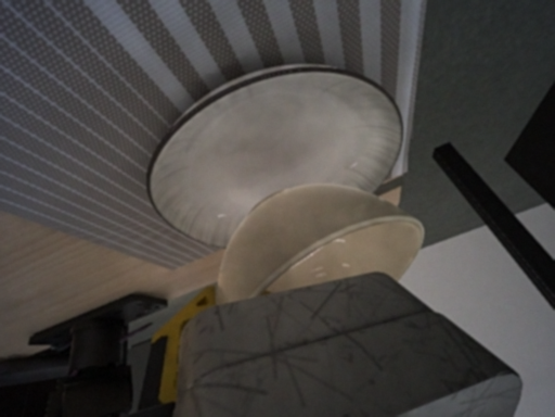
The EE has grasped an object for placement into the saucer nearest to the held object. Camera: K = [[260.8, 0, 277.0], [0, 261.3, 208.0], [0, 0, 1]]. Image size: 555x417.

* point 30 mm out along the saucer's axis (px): (294, 223)
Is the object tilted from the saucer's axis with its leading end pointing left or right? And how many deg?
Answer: left, 14°
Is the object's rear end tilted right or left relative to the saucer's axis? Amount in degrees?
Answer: right, 14°
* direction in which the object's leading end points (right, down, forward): [-0.44, -0.62, 0.65]
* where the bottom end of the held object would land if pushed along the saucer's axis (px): (271, 194)
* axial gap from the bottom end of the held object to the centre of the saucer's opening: 23.3 mm
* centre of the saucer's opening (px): (282, 189)
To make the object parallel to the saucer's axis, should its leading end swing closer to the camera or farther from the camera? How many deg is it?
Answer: closer, 10°
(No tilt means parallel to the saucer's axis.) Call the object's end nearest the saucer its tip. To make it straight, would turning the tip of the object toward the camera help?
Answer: Yes
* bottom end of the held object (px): (279, 220)
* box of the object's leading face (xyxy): [241, 187, 313, 249]
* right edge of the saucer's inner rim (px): (396, 152)
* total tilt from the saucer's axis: 17°
